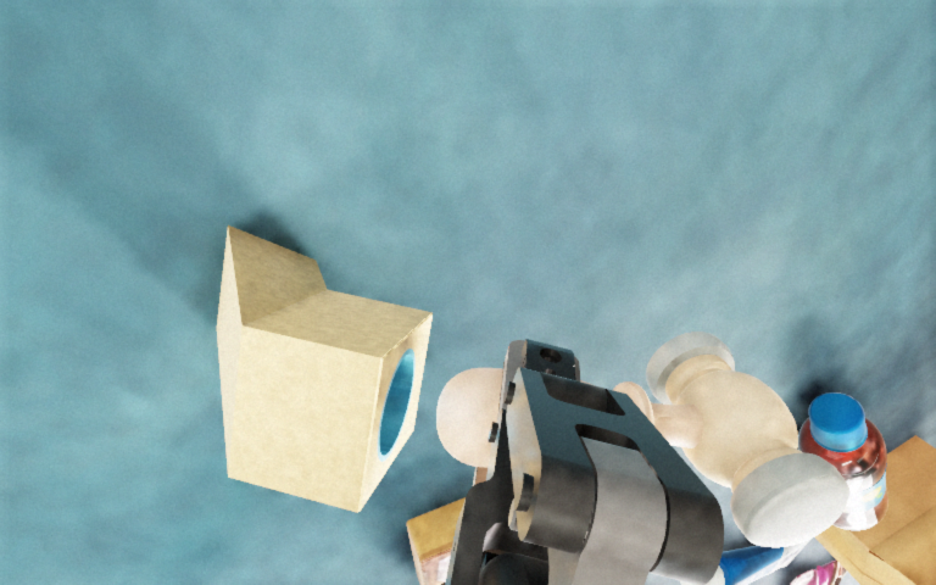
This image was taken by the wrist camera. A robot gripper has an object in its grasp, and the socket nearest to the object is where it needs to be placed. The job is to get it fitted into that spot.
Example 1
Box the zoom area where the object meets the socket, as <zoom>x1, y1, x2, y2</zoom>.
<zoom>340, 5, 920, 585</zoom>
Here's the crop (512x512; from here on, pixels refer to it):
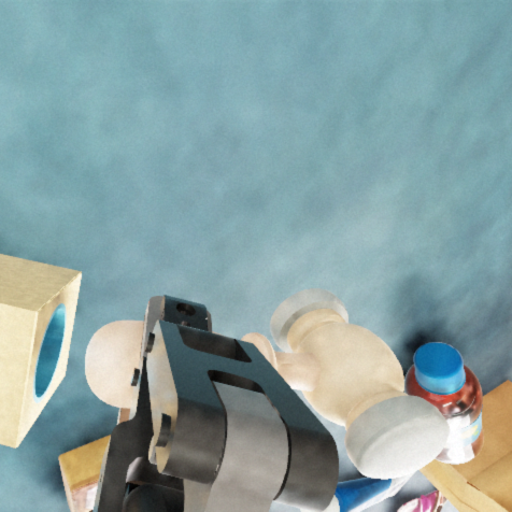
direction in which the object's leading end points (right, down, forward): [-0.96, -0.10, -0.25]
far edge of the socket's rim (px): (59, 354)
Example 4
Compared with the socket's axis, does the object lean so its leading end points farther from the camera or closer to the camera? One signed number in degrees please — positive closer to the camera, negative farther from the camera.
+21
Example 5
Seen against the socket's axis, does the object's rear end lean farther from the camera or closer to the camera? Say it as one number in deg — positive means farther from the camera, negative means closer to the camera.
+21
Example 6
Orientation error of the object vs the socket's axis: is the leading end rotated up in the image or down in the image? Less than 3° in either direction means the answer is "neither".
down
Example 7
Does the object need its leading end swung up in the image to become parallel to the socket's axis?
yes
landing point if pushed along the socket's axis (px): (52, 353)
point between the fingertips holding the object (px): (164, 357)
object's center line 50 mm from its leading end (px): (220, 367)
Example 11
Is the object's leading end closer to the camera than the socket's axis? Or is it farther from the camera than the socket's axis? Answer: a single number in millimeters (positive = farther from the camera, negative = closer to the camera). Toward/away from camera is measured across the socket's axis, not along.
+2
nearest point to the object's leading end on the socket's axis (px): (85, 360)
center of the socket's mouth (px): (50, 352)
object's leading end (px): (86, 361)
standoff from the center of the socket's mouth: 12 mm
